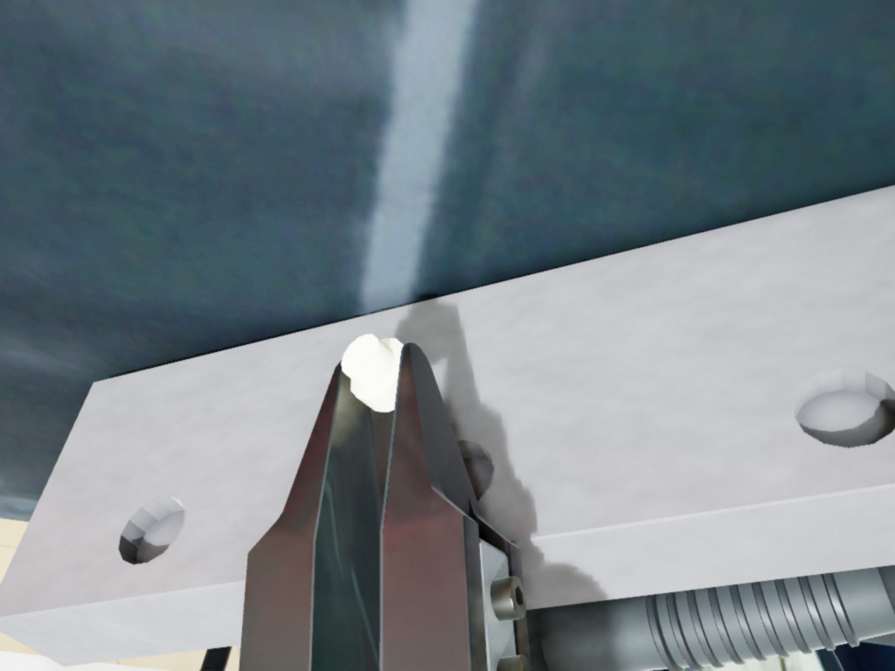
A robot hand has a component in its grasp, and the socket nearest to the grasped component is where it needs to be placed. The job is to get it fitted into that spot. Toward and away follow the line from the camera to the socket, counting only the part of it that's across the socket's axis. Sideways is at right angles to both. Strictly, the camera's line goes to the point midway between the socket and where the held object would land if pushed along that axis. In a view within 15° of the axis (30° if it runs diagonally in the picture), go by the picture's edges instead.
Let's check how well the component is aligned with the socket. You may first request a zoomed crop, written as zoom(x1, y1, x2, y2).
zoom(290, 290, 550, 550)
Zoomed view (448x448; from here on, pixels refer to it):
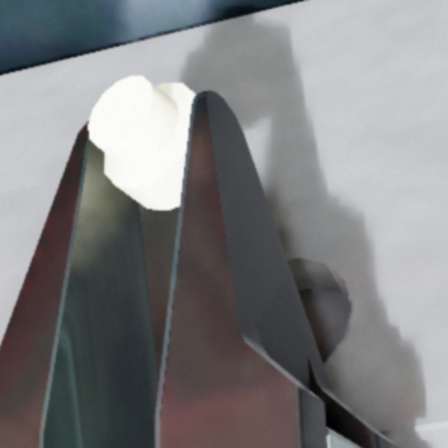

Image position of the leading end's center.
[184, 161]

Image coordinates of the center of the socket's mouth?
[281, 319]

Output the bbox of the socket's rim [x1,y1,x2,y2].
[213, 258, 352, 384]

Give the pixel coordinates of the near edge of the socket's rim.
[314, 370]

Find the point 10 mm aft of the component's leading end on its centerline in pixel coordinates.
[120, 111]

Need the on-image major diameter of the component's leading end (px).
118 px

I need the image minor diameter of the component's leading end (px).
74 px

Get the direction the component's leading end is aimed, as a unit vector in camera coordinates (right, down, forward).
[0.57, 0.52, 0.64]

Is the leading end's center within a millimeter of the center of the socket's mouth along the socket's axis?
No

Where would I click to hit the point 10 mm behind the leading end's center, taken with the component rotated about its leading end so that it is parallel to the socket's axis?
[142, 96]

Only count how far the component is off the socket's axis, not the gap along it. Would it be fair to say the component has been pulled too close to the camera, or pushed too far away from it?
pushed

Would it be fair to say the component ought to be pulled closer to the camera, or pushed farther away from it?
pulled
